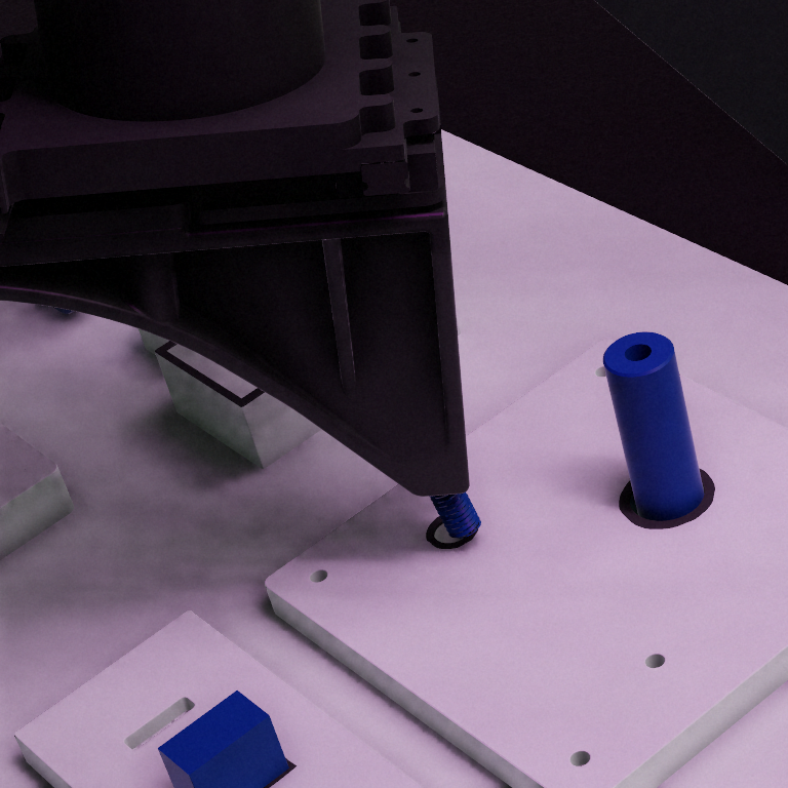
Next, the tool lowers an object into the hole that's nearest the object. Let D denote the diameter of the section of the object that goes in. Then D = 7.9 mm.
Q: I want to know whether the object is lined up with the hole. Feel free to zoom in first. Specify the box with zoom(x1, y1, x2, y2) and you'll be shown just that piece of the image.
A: zoom(410, 480, 530, 600)
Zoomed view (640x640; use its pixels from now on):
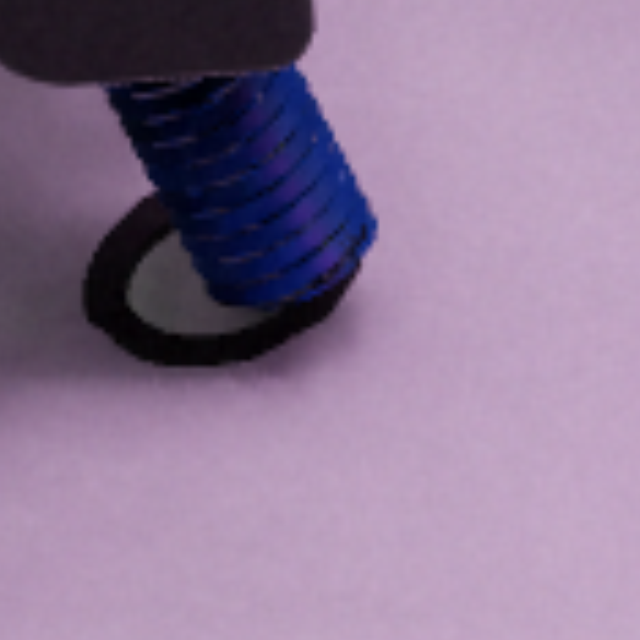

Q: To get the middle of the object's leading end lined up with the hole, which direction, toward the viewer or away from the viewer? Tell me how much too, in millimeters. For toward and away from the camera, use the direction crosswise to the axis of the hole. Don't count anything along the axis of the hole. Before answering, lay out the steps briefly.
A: Bottom at (294, 259), hole at (222, 267)
Gap along the axis ≈ 4.0 mm
Pushed straight in, it lands at (314, 328)
Its miss has a component of 84.4 px toward the viewer
Scale that way ≈ 14.99 px/mm
Offset = 84.4 / 14.99 = 5.6 mm
Final answer: away, 5.6 mm

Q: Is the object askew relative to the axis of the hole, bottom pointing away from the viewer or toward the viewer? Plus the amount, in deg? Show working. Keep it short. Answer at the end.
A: Bottom at (294, 259)
10 mm back along its center line: (199, 75)
If it were straight, that would be at (243, 82)
The difference has a component of 25.0 px away from the viewer
At about 14.93 px/mm, that's 25.0 / 14.93 = 1.7 mm
Its upper end leans asin(1.7 / 10) = 10° that way, so its bottom points toward the viewer
Final answer: toward, 10 degrees

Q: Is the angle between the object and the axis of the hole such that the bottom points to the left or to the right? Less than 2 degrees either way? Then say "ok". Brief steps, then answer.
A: Bottom at (294, 259)
10 mm back along its center line: (199, 75)
If it were straight, that would be at (243, 82)
The difference has a component of 40.2 px to the left
At about 23.77 px/mm, that's 40.2 / 23.77 = 1.7 mm
Its upper end leans asin(1.7 / 10) = 10° that way, so its bottom points to the right
Final answer: right

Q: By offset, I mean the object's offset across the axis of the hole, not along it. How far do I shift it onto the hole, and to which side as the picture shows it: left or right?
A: 3.0 mm to the left

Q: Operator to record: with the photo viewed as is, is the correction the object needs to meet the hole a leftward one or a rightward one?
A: Leftward
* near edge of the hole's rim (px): (241, 330)
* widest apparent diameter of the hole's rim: 202 px
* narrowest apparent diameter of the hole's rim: 127 px
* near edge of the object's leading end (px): (304, 305)
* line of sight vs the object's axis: 61 degrees
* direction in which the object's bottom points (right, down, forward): [0.41, 0.80, 0.44]
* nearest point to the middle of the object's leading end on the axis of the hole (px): (202, 198)
